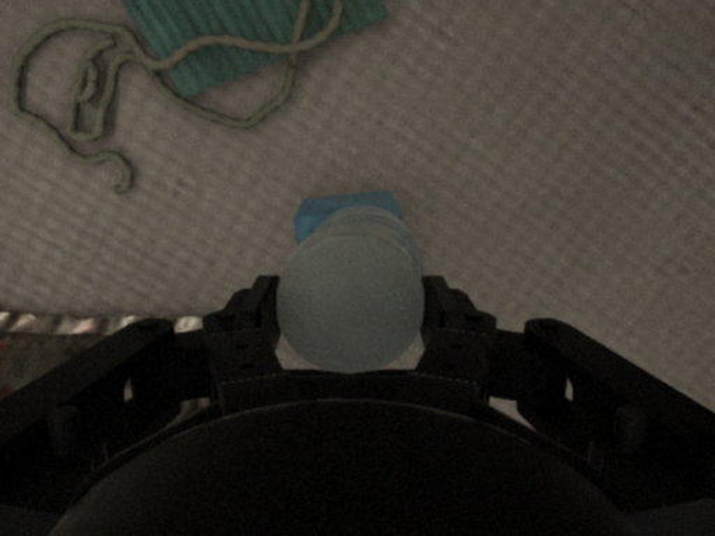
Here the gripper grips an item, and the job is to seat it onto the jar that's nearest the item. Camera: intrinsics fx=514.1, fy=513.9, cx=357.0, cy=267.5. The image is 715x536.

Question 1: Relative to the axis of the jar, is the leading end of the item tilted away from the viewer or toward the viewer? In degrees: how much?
0.0 degrees
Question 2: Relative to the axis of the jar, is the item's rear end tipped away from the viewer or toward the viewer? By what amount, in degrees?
0.0 degrees
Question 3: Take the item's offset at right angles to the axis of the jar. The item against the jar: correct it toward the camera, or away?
away
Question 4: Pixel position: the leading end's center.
(350, 289)
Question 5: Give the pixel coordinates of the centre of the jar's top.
(364, 284)
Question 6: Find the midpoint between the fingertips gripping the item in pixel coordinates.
(350, 306)
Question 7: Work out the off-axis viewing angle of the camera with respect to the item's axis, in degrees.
18.7
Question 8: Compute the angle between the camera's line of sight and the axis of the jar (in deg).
18.3
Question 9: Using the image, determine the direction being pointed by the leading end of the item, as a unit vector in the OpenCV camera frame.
[-0.02, -0.28, 0.96]
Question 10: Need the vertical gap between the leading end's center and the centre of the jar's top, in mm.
12
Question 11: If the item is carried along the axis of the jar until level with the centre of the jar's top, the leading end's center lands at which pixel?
(350, 279)
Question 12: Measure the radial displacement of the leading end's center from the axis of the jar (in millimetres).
6
